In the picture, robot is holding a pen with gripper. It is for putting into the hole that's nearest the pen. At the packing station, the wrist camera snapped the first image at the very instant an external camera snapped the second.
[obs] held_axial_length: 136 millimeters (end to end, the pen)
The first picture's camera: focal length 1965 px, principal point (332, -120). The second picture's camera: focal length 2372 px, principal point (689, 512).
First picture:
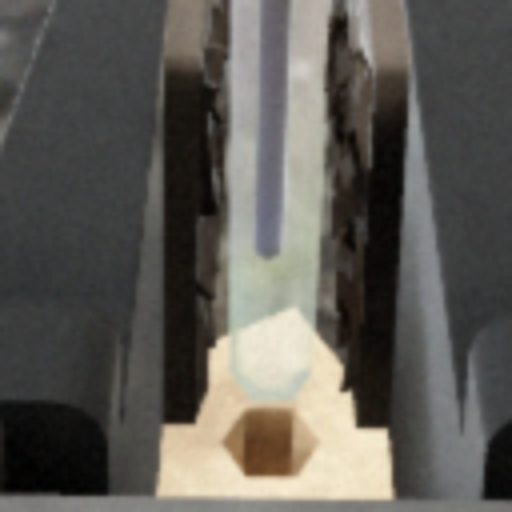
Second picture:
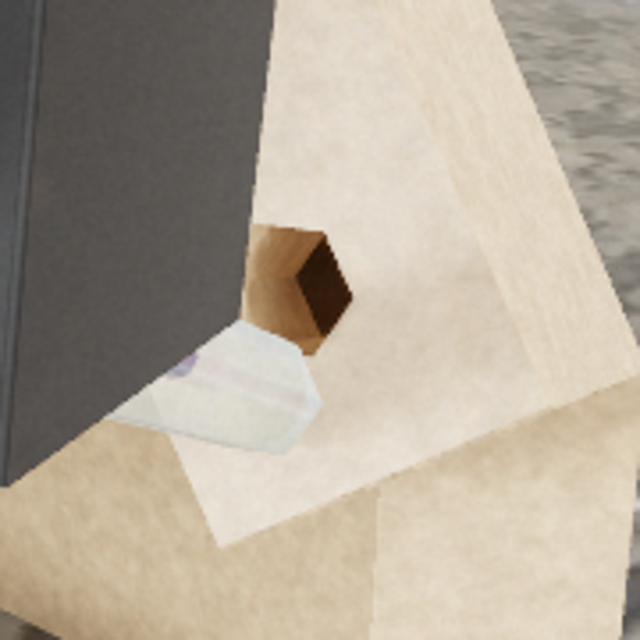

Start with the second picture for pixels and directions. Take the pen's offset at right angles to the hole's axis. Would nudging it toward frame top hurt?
No
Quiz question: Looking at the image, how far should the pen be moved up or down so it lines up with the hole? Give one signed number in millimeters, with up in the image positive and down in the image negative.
+6.5 mm
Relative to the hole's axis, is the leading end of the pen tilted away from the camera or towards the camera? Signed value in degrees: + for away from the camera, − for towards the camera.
4
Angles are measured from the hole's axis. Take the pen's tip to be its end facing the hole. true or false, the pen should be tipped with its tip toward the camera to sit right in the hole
true
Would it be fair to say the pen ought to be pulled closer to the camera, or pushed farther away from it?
pulled
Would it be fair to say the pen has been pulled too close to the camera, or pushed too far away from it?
pushed
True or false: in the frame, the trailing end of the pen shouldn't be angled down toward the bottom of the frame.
False
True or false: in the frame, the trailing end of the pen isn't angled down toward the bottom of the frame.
True
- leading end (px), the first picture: (271, 371)
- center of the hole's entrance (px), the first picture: (270, 442)
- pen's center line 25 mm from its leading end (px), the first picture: (275, 212)
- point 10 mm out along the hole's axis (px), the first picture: (274, 369)
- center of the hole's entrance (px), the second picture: (283, 290)
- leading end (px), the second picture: (262, 396)
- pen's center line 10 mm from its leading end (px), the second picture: (218, 382)
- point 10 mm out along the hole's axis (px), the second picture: (234, 294)
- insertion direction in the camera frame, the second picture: [0.13, -0.12, 0.99]
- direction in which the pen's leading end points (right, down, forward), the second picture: [0.08, 0.04, 1.00]
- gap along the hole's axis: 2.2 mm
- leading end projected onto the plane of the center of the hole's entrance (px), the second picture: (272, 394)
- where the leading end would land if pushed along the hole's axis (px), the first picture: (270, 386)
